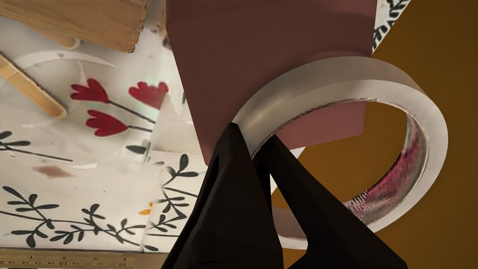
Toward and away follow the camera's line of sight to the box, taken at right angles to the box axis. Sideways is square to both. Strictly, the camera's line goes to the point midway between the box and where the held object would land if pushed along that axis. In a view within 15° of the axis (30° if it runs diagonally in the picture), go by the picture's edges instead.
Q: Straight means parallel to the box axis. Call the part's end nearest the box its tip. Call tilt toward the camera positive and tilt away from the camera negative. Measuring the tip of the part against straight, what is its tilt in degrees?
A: -2.9°
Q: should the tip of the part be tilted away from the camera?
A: no
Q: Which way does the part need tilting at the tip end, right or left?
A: Left
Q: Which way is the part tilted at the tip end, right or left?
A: Right
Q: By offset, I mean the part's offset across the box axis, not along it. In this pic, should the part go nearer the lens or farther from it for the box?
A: Nearer
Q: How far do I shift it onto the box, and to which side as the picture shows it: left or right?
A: 4.4 mm to the left
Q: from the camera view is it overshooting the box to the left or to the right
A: to the right
